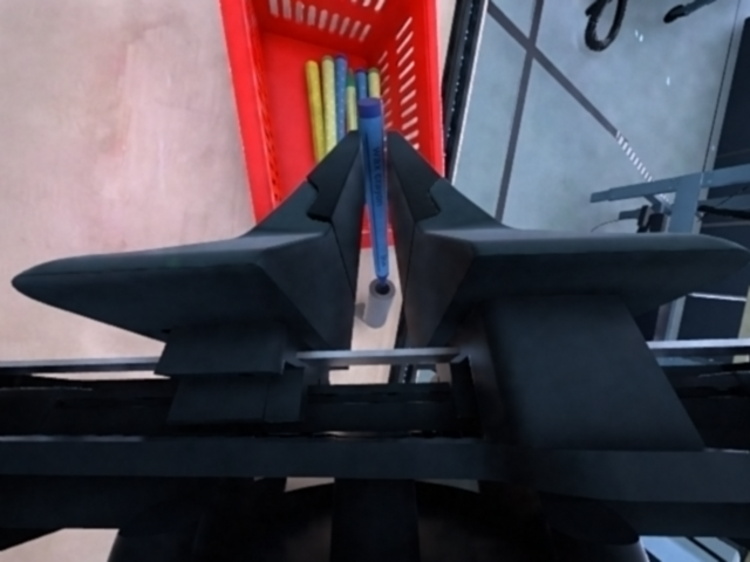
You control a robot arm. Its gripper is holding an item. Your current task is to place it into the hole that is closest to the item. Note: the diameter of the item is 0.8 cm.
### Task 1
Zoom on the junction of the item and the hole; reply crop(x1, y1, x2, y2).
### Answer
crop(320, 210, 440, 330)
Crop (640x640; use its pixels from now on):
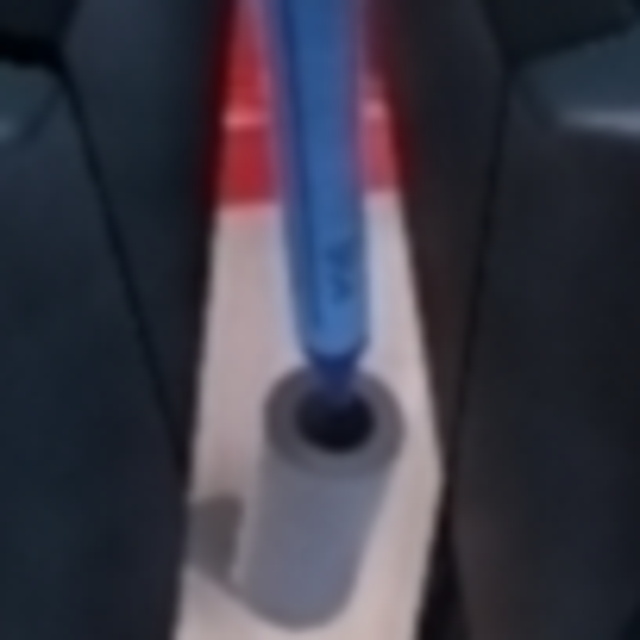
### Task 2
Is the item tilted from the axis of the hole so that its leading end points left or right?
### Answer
right
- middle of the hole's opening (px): (334, 419)
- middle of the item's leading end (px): (338, 402)
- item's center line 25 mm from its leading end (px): (327, 253)
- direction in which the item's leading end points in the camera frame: [0.07, 0.59, 0.80]
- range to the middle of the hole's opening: 14.5 cm
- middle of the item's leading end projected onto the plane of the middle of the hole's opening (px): (335, 416)
